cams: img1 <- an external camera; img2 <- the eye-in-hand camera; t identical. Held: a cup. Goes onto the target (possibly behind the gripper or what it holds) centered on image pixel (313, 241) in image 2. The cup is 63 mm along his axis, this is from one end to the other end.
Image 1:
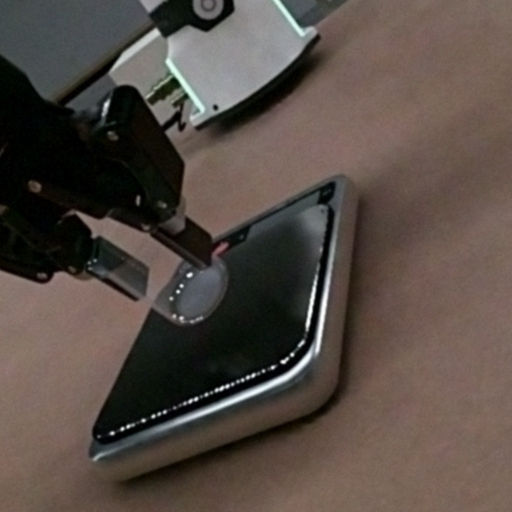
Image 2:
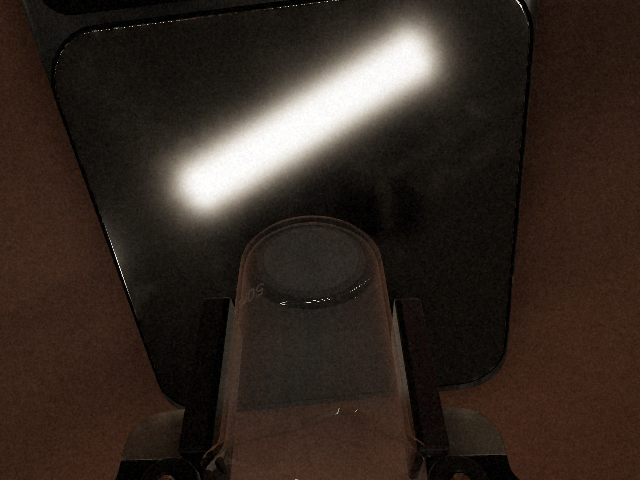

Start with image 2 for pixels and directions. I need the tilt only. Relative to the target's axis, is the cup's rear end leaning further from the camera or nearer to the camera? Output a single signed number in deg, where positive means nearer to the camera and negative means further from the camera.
-18.5

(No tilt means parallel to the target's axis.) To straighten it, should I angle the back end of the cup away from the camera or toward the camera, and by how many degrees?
Toward the camera, 18.5 degrees
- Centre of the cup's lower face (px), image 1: [200, 293]
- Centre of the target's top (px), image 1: [216, 311]
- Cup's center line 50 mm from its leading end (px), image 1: [138, 246]
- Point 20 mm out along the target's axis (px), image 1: [195, 285]
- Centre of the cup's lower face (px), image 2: [311, 260]
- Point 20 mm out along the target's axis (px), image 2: [314, 271]
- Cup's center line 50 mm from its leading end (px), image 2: [315, 417]
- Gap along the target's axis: 14 mm
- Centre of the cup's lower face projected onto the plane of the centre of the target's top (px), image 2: [310, 240]
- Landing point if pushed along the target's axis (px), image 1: [215, 311]
